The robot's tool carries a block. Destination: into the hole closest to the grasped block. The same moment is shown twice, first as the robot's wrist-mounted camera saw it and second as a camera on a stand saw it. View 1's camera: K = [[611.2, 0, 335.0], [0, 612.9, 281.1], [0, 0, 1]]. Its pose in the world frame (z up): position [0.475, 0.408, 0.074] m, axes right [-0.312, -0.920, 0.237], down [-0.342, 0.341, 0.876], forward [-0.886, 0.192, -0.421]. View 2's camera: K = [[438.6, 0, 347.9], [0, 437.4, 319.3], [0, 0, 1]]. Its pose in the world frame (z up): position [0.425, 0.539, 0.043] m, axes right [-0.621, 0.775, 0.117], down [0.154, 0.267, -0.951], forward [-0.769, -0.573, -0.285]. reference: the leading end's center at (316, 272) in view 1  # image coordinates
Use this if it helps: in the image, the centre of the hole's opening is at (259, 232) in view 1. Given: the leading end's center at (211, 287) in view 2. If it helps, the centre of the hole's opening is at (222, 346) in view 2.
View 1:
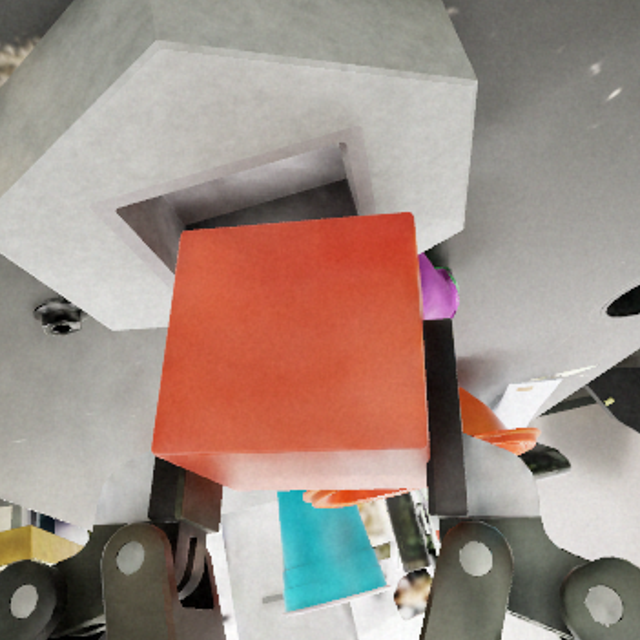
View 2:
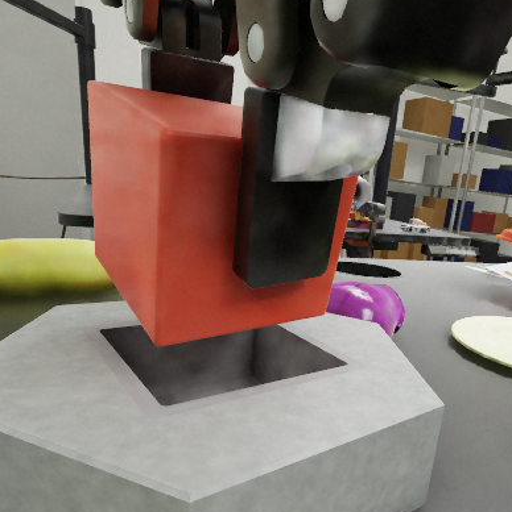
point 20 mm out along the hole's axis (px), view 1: (276, 307)
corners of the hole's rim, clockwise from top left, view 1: (113, 209), (345, 140), (368, 248), (196, 298)
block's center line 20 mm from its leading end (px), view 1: (314, 356)
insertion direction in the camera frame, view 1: [-0.24, -0.88, 0.42]
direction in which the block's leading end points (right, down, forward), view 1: [0.01, -0.90, 0.44]
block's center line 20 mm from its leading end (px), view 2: (217, 217)
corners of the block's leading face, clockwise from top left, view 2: (94, 256), (245, 248), (326, 316), (155, 349)
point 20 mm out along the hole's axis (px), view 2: (225, 273)
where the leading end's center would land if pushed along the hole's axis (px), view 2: (209, 333)
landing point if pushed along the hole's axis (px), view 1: (303, 222)

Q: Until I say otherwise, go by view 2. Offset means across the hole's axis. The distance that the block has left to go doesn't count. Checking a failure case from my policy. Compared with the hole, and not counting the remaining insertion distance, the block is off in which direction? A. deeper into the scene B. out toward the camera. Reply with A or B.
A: A

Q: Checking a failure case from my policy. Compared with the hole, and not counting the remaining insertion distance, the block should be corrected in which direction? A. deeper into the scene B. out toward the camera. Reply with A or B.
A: B

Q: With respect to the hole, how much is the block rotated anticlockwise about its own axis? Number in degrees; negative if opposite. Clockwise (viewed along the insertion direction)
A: 1

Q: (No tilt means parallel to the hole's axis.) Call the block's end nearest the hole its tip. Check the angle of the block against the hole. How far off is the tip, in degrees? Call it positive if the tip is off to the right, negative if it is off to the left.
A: -3°

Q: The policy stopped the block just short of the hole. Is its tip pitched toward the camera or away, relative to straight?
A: Its tip is pitched away from the camera.

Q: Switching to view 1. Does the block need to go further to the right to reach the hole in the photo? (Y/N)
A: N

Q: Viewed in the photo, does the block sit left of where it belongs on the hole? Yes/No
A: No
